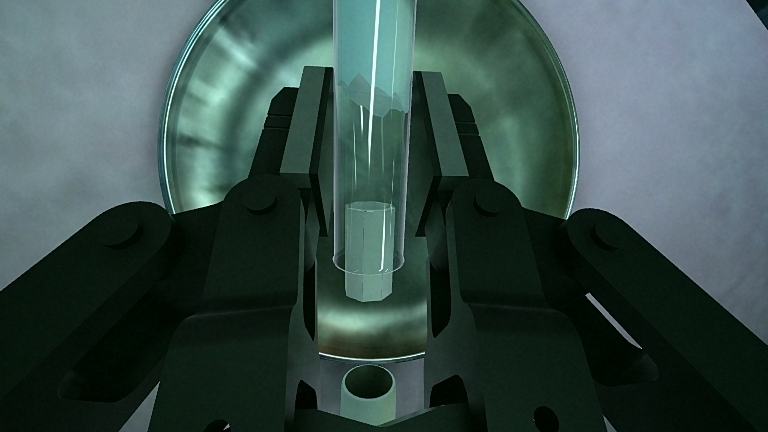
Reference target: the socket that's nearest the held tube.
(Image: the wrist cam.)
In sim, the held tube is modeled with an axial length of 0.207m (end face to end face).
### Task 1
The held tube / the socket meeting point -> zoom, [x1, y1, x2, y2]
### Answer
[150, 82, 500, 432]
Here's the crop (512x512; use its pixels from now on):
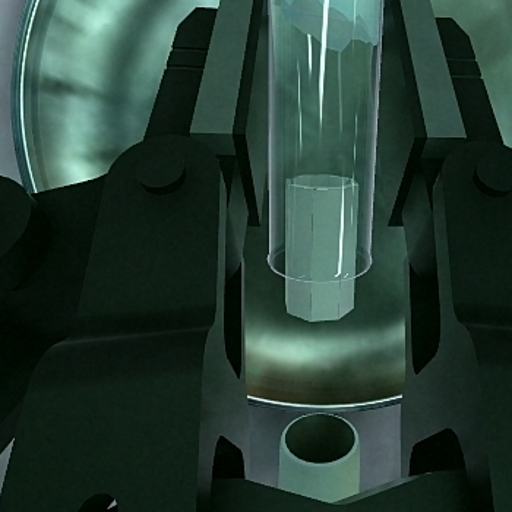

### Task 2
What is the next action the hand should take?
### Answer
Swing the held tube's back end 4 degrees to the far side, pivoting on its leading end. Move the held tube 1 mm right and 4 mm to the far side. Then slide it straight in.
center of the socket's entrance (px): (320, 437)
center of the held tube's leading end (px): (318, 304)
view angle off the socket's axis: 52 degrees
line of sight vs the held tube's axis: 63 degrees
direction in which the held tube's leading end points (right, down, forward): [-0.03, 0.97, 0.24]
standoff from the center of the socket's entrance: 34 mm
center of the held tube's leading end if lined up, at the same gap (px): (324, 297)
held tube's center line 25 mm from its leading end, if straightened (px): (321, 185)
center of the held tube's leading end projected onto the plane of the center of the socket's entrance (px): (315, 448)
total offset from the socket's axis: 4 mm
